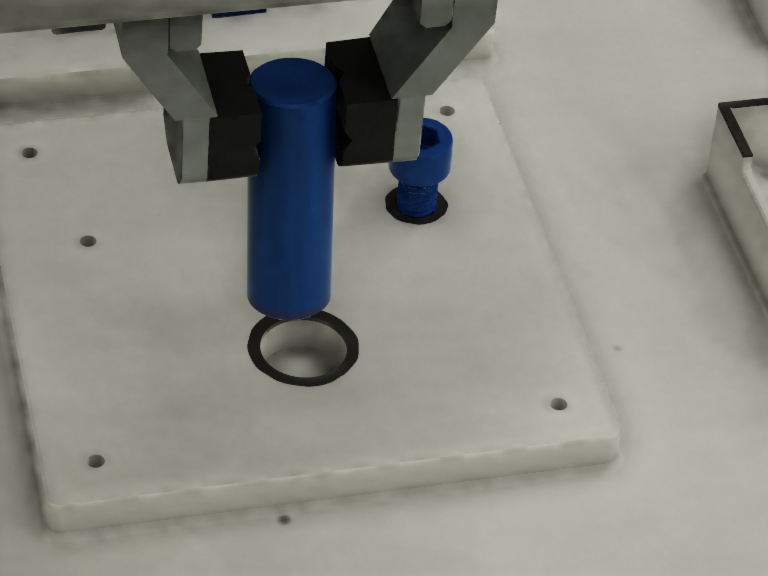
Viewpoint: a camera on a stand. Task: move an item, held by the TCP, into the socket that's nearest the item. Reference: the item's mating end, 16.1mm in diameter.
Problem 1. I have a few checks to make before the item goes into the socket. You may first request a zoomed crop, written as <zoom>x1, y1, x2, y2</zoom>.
<zoom>60, 0, 530, 470</zoom>
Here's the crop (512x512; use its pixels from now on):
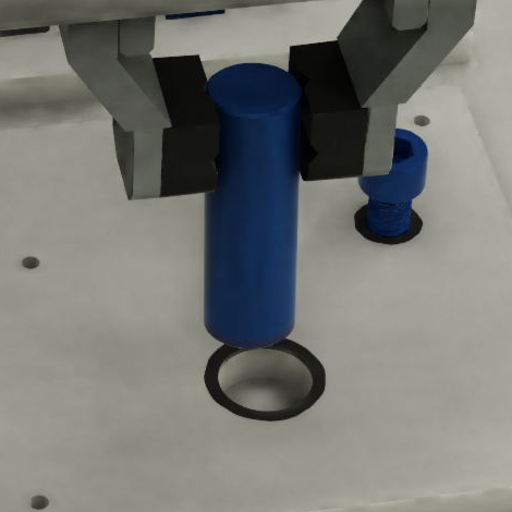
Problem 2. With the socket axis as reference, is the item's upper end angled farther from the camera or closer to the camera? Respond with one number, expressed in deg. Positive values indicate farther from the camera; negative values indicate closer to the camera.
5
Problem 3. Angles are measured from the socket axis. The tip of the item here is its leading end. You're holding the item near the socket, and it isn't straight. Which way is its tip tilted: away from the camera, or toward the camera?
toward
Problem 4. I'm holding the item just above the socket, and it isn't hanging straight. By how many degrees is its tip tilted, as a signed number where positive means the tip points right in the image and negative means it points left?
2°
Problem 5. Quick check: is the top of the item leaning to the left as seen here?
Yes.
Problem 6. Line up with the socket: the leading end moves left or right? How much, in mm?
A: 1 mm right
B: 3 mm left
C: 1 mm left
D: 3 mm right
D
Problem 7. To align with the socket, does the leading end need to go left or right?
Right
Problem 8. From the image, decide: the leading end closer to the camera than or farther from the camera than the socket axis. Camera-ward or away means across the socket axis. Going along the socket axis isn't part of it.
Closer
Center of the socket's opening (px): (265, 377)
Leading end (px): (249, 322)
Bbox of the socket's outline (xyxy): [218, 344, 312, 411]
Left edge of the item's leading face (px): (203, 320)
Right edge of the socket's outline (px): (313, 380)
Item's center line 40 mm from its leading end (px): (252, 134)
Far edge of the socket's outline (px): (267, 344)
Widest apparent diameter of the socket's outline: 95 px
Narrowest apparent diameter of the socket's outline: 66 px
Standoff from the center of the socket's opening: 18 mm
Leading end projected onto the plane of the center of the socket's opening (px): (245, 394)
